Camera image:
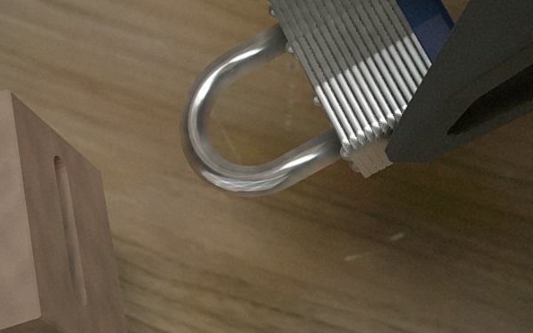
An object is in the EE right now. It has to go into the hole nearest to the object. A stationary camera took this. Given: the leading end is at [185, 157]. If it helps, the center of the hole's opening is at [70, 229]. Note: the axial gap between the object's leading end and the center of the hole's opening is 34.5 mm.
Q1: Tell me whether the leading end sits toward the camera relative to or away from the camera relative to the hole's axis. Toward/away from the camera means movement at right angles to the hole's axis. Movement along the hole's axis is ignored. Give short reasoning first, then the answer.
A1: Leading end at [185, 157], hole at [70, 229]
Gap along the axis ≈ 34.5 mm
Pushed straight in, it lands at [64, 197]
Its miss has a component of 4.7 px away from the camera
Scale that way ≈ 1.27 px/mm
Offset = 4.7 / 1.27 = 3.7 mm
So: away

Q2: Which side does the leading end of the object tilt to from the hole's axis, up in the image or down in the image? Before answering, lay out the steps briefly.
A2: Leading end at [185, 157]
50 mm back along its center line: [356, 62]
If it were straight, that would be at [370, 96]
The difference has a component of 36.9 px up in the image
At about 3.99 px/mm, that's 36.9 / 3.99 = 9.2 mm
Its back end leans asin(9.2 / 50) = 11° that way, so its leading end points down in the image
So: down

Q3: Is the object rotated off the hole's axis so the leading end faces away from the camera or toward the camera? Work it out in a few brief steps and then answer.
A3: If it were straight, the object would be seen about 76° from end-on
It's seen about 80° from end-on
Its back end leans 80 - 76 = 4° away from the camera, so its leading end points toward the camera
So: toward

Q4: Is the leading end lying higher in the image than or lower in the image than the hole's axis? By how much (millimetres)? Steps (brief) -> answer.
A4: Leading end at [185, 157], hole at [70, 229]
Gap along the axis ≈ 34.5 mm
Pushed straight in, it lands at [64, 197]
Its miss has a component of 31.9 px up in the image
Scale that way ≈ 3.82 px/mm
Offset = 31.9 / 3.82 = 8.4 mm
So: higher, 8.4 mm

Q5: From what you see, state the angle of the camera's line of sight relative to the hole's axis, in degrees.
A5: 71°

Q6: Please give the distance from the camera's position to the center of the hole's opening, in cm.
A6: 35.3 cm
